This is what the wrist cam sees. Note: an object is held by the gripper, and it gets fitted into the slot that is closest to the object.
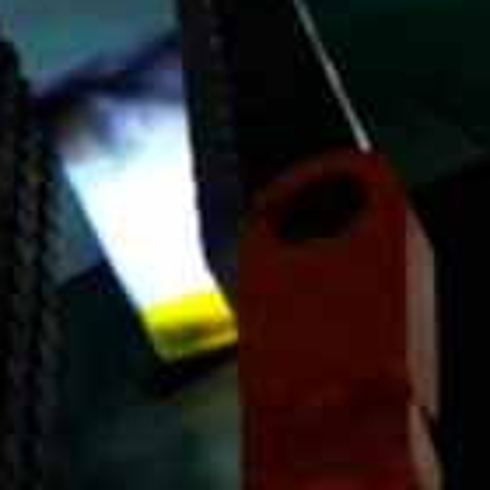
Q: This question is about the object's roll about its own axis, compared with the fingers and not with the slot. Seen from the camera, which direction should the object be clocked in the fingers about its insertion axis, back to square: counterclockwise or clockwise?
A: counterclockwise

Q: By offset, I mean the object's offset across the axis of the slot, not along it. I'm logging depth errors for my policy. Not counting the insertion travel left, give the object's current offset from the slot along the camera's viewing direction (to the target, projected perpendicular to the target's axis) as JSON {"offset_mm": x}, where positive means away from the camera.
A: {"offset_mm": -2.0}

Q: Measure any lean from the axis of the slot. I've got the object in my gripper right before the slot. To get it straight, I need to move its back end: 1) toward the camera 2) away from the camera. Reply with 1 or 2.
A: 1

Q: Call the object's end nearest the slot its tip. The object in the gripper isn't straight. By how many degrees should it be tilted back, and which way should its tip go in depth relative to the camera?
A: 4°, tip away from the camera

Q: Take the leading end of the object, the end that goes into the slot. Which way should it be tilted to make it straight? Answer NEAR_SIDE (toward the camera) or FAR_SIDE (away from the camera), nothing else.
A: FAR_SIDE

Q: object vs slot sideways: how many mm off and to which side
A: 2.5 mm, right

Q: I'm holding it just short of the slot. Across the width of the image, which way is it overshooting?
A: To the right.

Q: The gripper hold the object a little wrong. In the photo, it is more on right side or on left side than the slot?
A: Right side

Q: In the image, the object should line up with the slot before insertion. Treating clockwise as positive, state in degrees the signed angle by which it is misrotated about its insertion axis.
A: +30°

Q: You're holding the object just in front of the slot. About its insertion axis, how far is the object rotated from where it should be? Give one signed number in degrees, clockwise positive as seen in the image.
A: +30°
